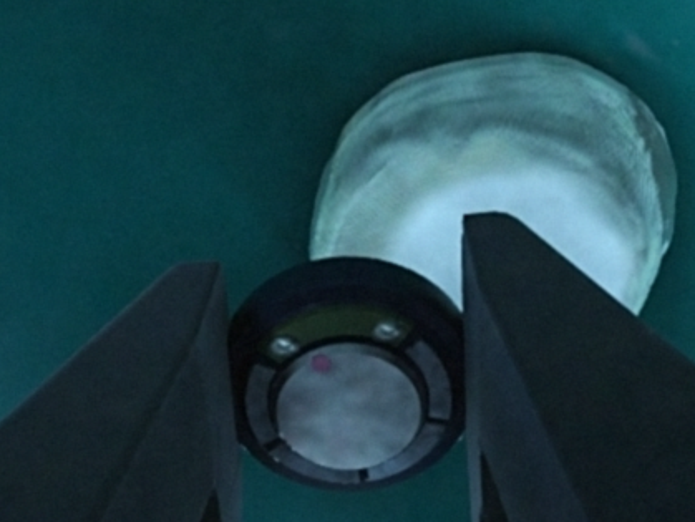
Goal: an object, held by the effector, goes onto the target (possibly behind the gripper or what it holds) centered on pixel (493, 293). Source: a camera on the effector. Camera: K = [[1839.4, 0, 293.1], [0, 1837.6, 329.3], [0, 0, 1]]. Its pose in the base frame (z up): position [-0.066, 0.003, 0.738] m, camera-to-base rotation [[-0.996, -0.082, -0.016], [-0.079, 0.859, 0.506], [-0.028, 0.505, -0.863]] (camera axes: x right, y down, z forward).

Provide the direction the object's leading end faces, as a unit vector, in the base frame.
[0.01, -0.06, -1.00]
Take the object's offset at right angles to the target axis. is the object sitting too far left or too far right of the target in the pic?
too far left
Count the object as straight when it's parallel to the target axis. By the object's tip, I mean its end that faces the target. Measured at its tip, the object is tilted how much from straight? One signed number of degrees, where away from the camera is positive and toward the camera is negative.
-3°
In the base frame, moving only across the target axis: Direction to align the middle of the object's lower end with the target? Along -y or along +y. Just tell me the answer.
+y
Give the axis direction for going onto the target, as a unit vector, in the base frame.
[0.00, 0.00, -1.00]
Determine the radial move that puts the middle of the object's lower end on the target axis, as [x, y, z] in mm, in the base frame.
[-10.3, 2.3, 0.0]
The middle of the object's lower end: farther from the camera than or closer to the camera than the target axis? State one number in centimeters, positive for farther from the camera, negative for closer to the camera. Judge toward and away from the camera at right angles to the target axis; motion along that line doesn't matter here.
-0.40
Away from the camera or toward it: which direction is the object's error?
Toward the camera.
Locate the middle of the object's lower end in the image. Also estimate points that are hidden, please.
[348, 364]
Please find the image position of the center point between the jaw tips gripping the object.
[346, 327]
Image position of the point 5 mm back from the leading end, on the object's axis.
[348, 412]
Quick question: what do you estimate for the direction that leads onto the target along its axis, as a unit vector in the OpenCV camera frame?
[0.03, -0.51, 0.86]
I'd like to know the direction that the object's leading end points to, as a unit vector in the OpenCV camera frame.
[0.02, -0.55, 0.83]
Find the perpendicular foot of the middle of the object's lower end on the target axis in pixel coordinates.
[508, 409]
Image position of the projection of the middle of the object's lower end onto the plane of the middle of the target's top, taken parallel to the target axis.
[348, 251]
